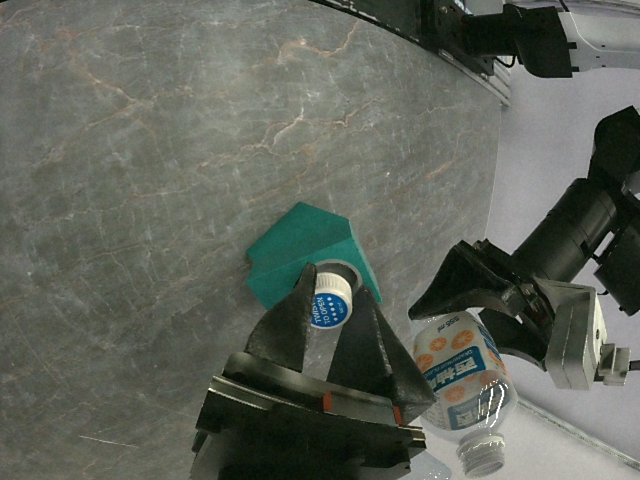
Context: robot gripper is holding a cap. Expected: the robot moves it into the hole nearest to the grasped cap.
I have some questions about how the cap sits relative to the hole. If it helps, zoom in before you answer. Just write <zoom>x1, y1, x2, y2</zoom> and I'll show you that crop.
<zoom>260, 240, 370, 350</zoom>
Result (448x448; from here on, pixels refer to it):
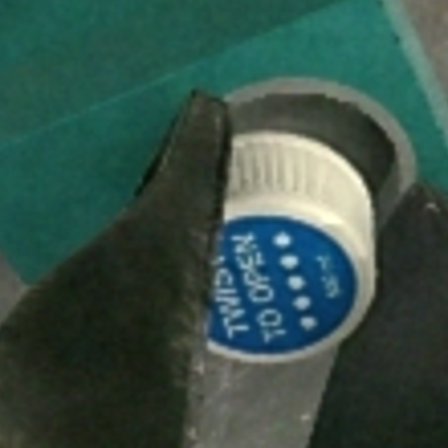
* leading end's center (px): (266, 219)
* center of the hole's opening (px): (294, 184)
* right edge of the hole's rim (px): (401, 181)
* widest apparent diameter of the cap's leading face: 209 px
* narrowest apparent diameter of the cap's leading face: 167 px
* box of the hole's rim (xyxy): [186, 92, 400, 266]
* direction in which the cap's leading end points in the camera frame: [0.03, -0.43, 0.90]
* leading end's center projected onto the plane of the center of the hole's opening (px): (266, 171)
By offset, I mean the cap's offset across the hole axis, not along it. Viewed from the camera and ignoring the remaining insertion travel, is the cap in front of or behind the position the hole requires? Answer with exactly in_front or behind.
in_front
